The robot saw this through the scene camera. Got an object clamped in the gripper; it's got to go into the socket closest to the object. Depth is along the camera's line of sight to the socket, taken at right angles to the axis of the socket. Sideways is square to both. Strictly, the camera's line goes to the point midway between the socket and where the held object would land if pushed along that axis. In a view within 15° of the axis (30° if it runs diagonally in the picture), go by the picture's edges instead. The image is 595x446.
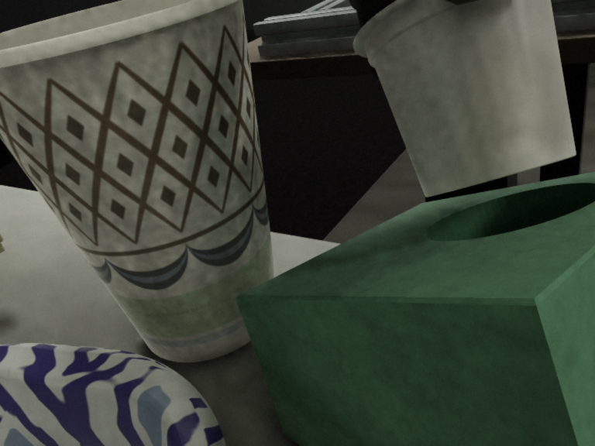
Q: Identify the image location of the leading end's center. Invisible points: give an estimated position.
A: [496, 177]
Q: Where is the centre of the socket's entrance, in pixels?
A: [508, 210]
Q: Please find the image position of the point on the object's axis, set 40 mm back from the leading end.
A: [453, 27]
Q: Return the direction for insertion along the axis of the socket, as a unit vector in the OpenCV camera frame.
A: [0.33, 0.94, 0.11]
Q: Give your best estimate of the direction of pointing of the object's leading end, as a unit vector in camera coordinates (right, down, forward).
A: [0.28, 0.96, 0.00]
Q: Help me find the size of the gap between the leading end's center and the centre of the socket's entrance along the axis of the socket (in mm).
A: 8 mm
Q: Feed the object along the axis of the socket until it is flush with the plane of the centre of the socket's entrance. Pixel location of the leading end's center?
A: [506, 207]
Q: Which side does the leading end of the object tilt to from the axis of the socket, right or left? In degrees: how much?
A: Left, 1°
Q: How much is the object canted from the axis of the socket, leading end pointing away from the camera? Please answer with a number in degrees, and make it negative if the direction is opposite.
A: -7
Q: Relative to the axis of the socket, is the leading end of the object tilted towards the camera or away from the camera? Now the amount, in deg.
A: Towards, 7°
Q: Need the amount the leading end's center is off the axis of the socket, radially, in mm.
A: 4 mm
